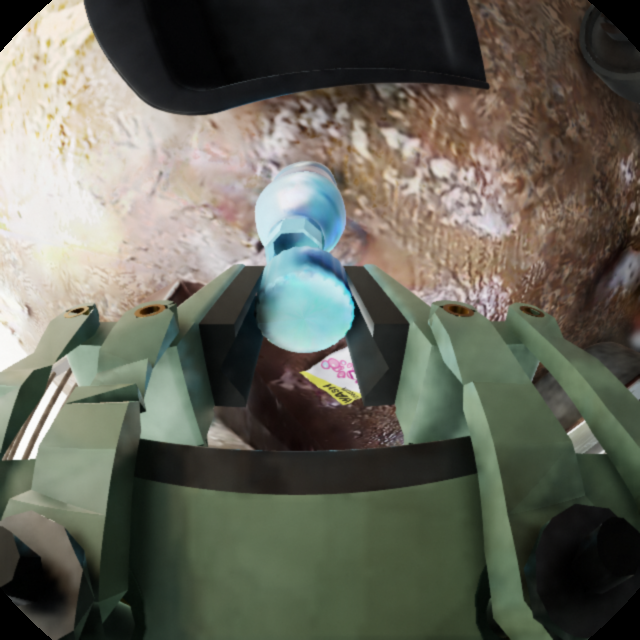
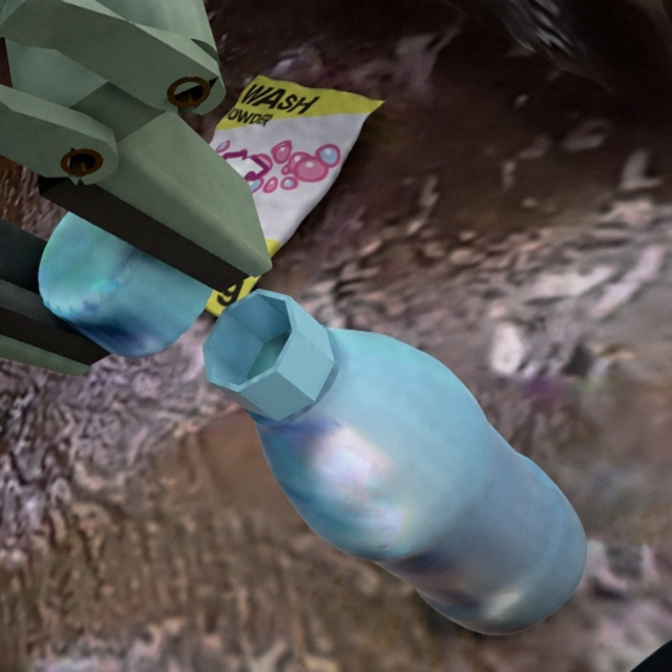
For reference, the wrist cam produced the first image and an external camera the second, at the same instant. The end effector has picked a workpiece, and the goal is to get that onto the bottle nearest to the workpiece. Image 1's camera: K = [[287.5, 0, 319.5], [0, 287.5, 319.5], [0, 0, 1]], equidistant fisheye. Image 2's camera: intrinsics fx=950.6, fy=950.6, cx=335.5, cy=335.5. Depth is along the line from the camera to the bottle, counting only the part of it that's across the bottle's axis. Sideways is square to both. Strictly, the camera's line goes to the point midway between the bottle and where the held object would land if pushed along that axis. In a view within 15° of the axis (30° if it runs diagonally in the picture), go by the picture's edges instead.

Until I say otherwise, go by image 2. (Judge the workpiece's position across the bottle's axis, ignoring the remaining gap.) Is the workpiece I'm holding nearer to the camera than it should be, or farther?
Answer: It's farther than it should be.

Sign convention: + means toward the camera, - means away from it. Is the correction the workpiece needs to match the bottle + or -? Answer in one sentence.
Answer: The correction is +.

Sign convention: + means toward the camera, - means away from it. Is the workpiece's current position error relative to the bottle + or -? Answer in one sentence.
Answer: The error is -.

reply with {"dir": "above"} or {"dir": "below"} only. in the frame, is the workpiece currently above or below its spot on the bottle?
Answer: {"dir": "below"}
